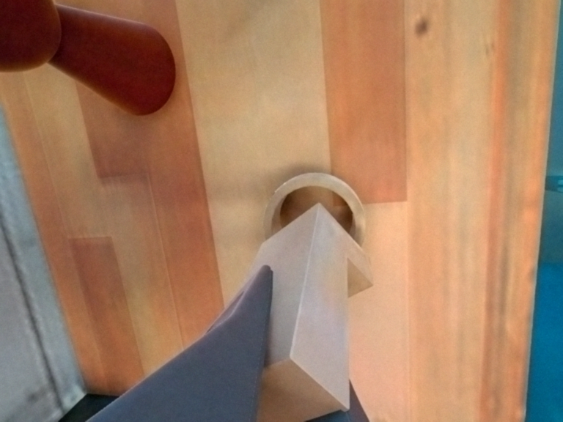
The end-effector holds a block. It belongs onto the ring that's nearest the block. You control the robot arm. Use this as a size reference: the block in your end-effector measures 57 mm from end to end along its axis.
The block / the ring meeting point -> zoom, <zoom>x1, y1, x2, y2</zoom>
<zoom>130, 92, 460, 422</zoom>
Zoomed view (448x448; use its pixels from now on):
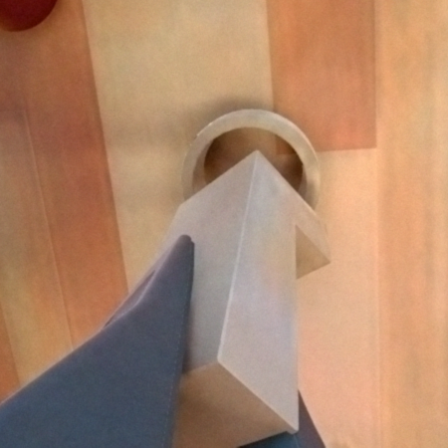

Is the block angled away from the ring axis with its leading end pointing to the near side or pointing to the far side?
Near side

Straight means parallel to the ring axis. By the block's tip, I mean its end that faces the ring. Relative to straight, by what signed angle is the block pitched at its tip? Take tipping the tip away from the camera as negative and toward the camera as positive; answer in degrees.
+15°

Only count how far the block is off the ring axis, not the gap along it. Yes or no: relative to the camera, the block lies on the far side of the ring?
Yes

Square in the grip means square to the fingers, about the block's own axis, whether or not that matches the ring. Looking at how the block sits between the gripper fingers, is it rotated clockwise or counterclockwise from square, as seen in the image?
Clockwise

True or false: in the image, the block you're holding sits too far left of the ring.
False

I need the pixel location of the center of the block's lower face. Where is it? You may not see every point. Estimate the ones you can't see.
x=250, y=214

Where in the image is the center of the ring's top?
x=248, y=183

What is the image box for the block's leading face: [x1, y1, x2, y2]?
[178, 147, 327, 269]

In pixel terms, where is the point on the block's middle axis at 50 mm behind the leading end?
x=218, y=400

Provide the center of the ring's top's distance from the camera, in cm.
10.4 cm

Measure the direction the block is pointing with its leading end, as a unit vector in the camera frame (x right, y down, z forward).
[0.21, -0.45, 0.87]

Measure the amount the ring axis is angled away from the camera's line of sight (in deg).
16 deg

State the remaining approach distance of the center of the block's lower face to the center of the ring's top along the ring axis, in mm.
5 mm

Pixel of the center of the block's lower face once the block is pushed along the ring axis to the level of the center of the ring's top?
x=251, y=208

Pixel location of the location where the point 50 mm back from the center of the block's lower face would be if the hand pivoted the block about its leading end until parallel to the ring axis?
x=224, y=336

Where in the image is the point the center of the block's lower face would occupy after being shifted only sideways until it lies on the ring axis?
x=246, y=188
